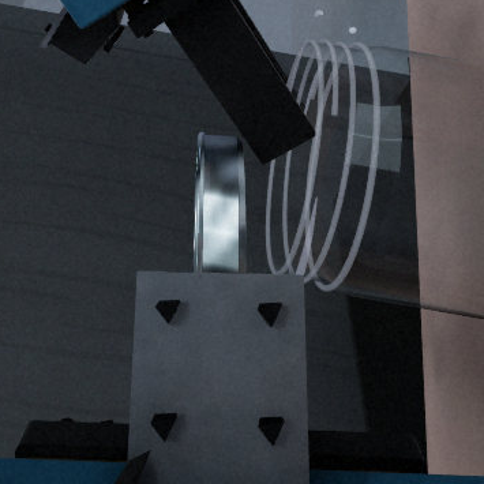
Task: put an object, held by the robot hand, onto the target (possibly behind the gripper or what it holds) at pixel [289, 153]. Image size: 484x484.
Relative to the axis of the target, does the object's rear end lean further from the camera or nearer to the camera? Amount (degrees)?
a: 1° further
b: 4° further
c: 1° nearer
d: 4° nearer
b
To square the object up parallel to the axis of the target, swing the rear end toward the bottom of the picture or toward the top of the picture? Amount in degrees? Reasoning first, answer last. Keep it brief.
Leading end at (240, 252)
10 mm back along its center line: (212, 252)
If it were straight, that would be at (212, 247)
The difference has a component of 4.4 px toward the bottom of the picture
At about 2.96 px/mm, that's 4.4 / 2.96 = 1.5 mm
Its rear end leans asin(1.5 / 10) = 9° that way, so its leading end points toward the top of the picture
Final answer: Up, 9°
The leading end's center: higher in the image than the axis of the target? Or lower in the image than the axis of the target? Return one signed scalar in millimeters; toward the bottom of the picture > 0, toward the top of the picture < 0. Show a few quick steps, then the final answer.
Leading end at (240, 252), target at (289, 153)
Gap along the axis ≈ 8.9 mm
Pushed straight on, it lands at (265, 257)
Its miss has a component of 106.1 px toward the bottom of the picture
Scale that way ≈ 2.98 px/mm
Offset = 106.1 / 2.98 = 35.6 mm
Final answer: 35.6
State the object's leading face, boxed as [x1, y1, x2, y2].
[236, 138, 246, 383]
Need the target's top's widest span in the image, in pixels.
239 px
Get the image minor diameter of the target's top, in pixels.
41 px
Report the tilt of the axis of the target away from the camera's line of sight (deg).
80°
